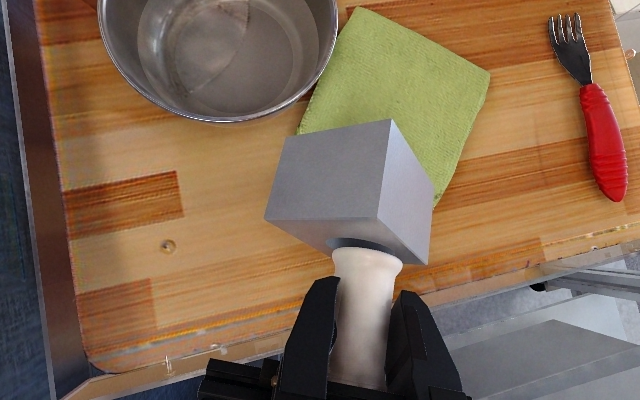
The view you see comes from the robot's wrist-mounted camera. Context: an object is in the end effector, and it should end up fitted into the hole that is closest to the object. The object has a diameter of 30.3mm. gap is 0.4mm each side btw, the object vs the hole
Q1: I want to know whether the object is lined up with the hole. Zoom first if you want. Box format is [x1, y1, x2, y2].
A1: [270, 190, 470, 390]
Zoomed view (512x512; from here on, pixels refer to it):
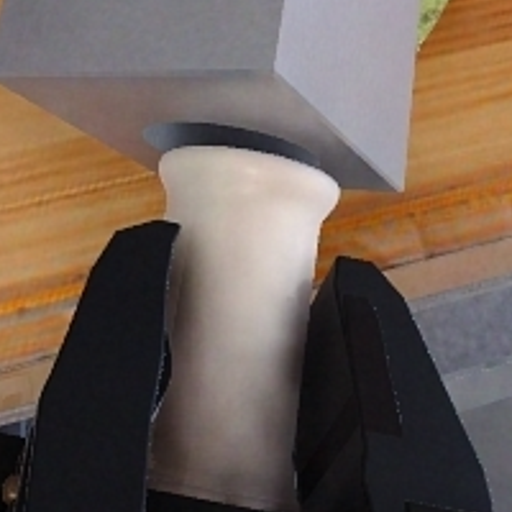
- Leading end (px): (248, 171)
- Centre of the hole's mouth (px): (229, 150)
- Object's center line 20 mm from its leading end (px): (230, 291)
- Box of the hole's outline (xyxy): [142, 121, 318, 176]
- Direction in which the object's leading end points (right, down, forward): [0.20, -0.91, 0.36]
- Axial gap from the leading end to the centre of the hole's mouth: 4 mm
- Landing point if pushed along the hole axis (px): (252, 149)

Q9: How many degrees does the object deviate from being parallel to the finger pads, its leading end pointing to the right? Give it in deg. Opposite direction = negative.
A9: 0.7

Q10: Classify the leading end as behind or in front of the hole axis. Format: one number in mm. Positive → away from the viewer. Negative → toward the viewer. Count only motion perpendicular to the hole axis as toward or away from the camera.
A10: -4

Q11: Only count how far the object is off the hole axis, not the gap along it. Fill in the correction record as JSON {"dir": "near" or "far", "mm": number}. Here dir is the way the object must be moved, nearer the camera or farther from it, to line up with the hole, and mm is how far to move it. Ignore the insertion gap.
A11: {"dir": "far", "mm": 4}

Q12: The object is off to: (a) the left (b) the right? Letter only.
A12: b

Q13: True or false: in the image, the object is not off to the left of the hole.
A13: True
